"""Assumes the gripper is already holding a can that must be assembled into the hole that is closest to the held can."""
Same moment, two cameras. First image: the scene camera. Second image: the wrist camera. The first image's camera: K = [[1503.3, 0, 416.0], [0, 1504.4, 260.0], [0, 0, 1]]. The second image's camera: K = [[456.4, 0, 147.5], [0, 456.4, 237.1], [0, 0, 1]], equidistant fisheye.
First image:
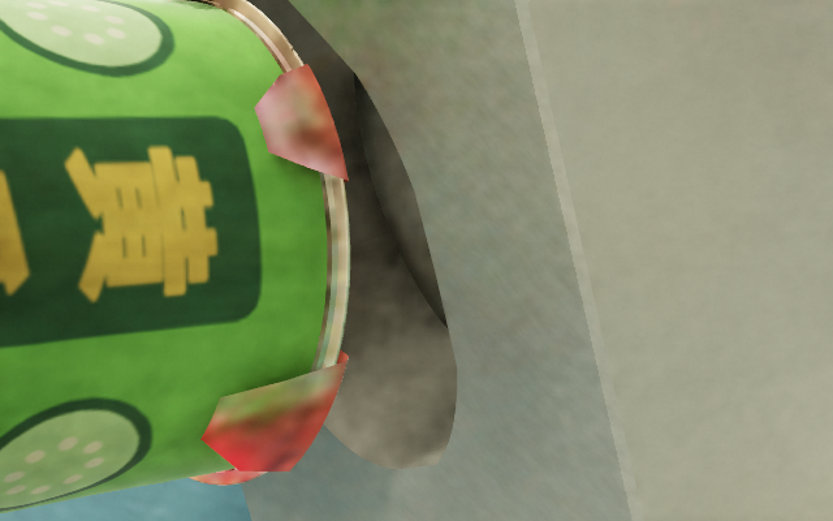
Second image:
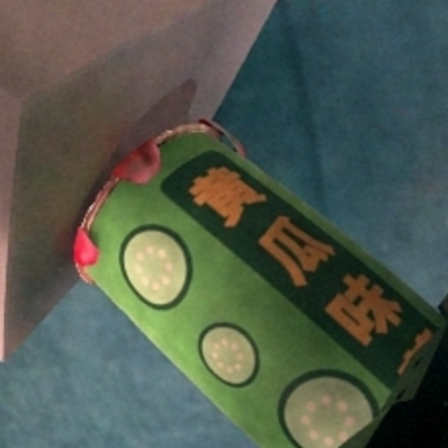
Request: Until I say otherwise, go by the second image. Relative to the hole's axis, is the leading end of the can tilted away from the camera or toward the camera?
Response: away
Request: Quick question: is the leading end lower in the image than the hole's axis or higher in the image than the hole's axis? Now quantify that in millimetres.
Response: lower, 7.2 mm
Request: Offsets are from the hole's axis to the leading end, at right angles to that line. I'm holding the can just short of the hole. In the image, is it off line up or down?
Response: down
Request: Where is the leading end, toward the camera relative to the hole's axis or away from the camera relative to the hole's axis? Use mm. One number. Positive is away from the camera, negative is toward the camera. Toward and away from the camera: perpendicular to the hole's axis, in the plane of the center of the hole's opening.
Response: 2.6
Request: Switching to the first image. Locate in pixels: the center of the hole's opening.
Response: (312, 237)
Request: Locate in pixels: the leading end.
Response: (203, 238)
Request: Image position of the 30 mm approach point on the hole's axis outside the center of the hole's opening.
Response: (111, 312)
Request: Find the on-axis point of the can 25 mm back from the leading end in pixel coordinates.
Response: (37, 250)
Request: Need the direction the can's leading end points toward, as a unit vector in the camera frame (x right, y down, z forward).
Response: [0.75, -0.07, 0.66]
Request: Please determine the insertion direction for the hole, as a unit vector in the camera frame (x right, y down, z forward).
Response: [0.84, -0.33, 0.43]
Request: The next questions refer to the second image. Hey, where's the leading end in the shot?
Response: (155, 206)
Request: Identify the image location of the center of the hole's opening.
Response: (136, 167)
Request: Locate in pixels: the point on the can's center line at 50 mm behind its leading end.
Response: (265, 302)
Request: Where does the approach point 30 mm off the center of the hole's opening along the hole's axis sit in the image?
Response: (208, 218)
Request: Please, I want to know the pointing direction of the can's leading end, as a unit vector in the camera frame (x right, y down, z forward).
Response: [-0.66, -0.61, 0.43]
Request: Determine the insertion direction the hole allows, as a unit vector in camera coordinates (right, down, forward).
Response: [-0.80, -0.59, 0.10]
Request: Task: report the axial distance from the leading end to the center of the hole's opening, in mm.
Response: 12.9 mm
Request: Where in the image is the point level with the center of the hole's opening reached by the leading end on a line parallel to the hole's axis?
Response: (125, 184)
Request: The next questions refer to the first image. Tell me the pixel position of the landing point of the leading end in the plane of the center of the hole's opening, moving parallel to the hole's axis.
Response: (285, 209)
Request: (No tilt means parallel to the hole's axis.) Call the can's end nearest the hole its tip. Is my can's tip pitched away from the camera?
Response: Yes.
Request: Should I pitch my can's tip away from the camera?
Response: No.
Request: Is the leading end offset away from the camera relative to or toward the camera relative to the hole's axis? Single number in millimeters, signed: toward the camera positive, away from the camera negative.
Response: -5.8
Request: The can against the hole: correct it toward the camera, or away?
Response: toward the camera
